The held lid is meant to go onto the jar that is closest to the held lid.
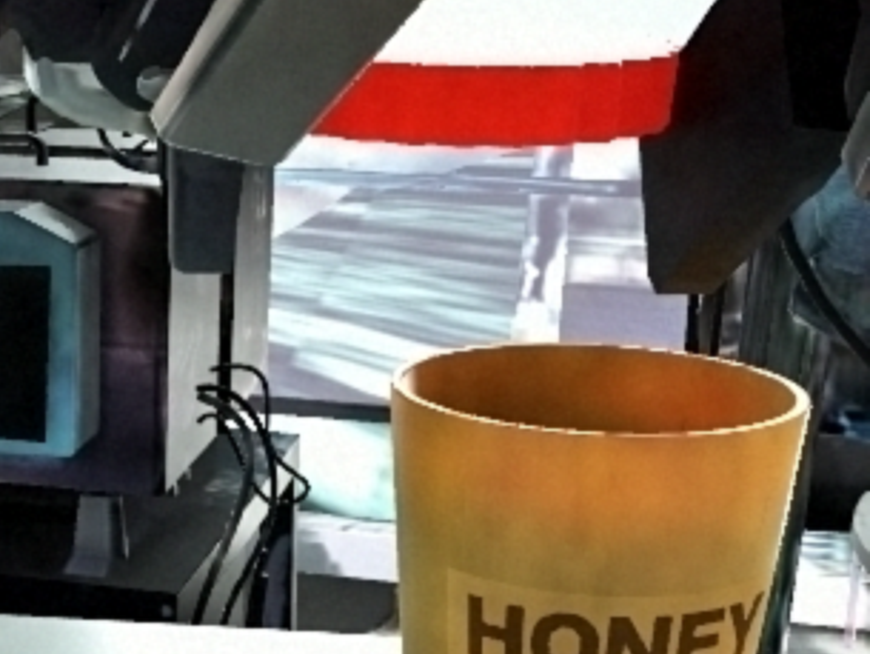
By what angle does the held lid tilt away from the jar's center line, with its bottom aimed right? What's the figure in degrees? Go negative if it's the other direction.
-2

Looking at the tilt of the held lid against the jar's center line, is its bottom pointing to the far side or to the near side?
far side

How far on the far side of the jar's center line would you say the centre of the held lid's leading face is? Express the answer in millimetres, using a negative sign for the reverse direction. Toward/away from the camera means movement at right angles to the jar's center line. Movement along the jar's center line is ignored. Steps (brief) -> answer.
Bottom at (435, 108), jar at (593, 382)
Gap along the axis ≈ 29.3 mm
Pushed straight on, it lands at (421, 368)
Its miss has a component of 4.8 px to the far side
Scale that way ≈ 1.95 px/mm
Offset = 4.8 / 1.95 = 2.5 mm
So: +2.5
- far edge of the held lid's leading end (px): (448, 79)
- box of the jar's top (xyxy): [388, 340, 810, 435]
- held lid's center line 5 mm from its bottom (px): (439, 62)
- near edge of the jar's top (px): (601, 434)
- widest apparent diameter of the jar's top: 424 px
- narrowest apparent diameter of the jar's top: 92 px
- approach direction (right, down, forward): [0.00, 0.95, 0.30]
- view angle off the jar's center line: 77 degrees
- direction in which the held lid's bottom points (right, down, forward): [-0.01, 0.92, 0.38]
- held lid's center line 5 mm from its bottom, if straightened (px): (438, 61)
